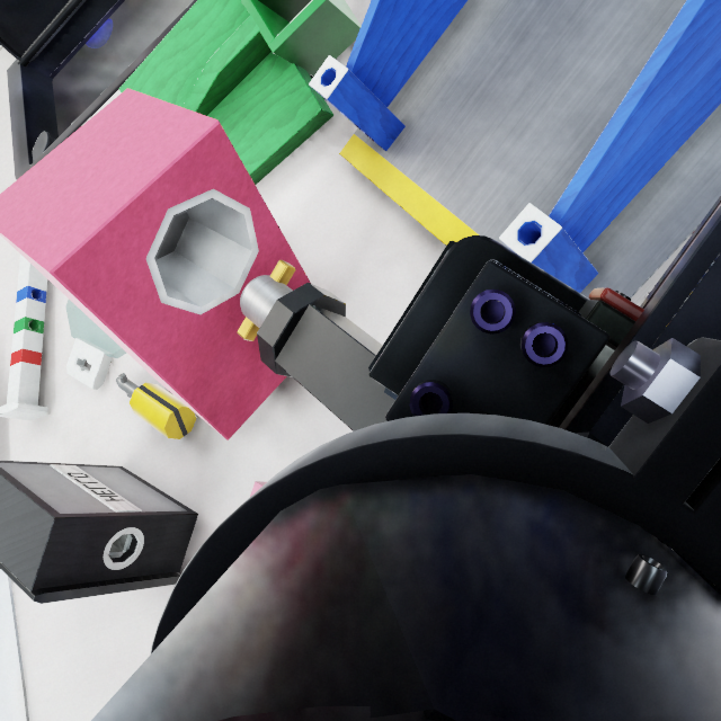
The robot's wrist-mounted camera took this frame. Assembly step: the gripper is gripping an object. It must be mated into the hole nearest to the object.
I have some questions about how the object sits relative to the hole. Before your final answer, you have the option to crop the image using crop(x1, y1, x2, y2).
crop(110, 100, 520, 510)
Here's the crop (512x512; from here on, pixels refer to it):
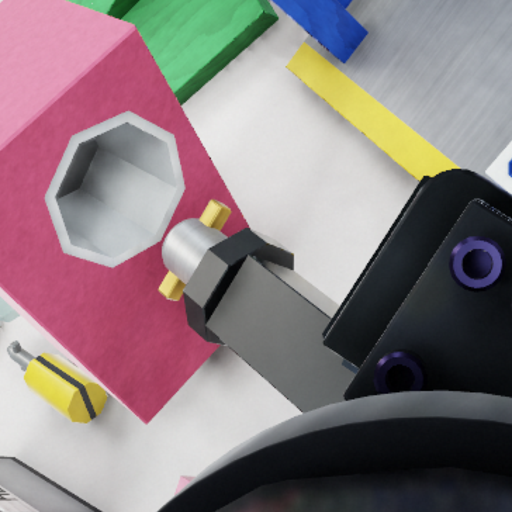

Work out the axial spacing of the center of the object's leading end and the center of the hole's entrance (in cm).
1.2 cm

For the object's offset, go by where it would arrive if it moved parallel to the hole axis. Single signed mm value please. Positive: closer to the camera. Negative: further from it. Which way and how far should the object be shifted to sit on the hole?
16

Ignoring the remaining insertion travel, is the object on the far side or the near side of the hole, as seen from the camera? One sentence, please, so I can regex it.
It is on the far side.

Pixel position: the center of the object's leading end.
(184, 242)

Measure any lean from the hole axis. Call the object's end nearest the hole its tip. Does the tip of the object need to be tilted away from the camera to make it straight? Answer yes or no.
yes

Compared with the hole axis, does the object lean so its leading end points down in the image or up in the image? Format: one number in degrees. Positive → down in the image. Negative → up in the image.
-7

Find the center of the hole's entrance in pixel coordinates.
(120, 192)

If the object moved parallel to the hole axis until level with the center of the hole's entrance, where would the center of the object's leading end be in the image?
(157, 226)

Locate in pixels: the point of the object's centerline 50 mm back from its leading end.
(315, 350)
